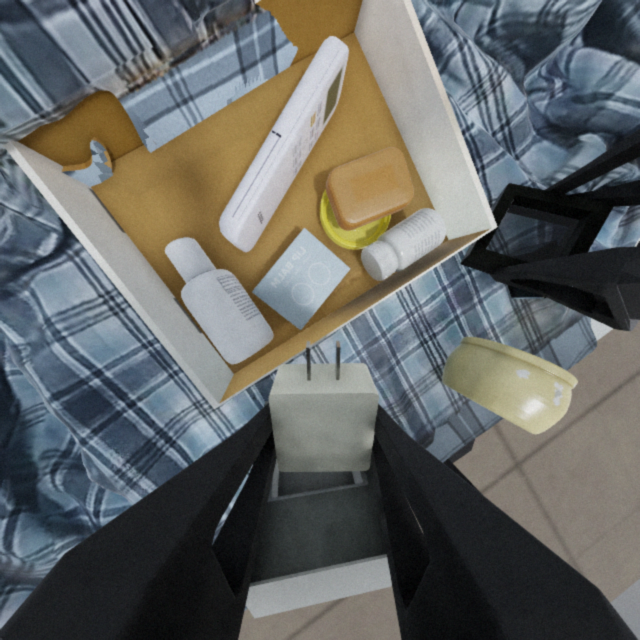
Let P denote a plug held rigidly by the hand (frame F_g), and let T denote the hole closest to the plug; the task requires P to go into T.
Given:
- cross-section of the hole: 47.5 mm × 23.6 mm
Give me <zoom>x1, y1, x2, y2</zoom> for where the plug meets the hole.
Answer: <zoom>230, 300, 460, 530</zoom>
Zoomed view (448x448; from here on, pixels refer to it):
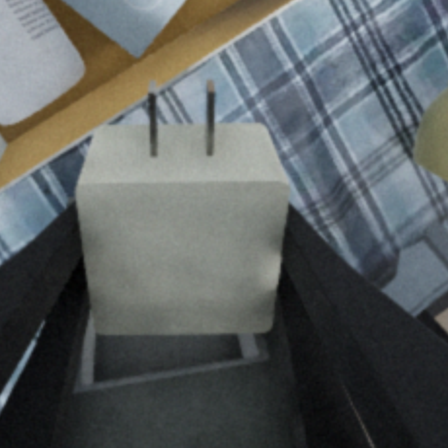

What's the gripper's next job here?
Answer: Tilt the plug's back end 4° to the near side, pivoting on its leading end. Roll it 7° counterclockwise, as seen from its back end. Move the plug 4 mm left. Then slide it straight in.

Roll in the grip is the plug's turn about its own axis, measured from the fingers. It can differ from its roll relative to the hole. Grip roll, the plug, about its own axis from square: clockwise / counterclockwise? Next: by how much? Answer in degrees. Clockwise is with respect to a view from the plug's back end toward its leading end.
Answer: Counterclockwise, 3°
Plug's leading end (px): [182, 293]
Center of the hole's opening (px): [167, 320]
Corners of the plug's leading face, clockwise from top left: [109, 259], [253, 257], [270, 335], [95, 337]
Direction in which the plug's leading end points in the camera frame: [0.01, 0.93, 0.36]
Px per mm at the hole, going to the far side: 3.8
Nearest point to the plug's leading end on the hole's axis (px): [166, 296]
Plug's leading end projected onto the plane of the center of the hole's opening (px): [182, 317]
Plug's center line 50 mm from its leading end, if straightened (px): [180, 157]
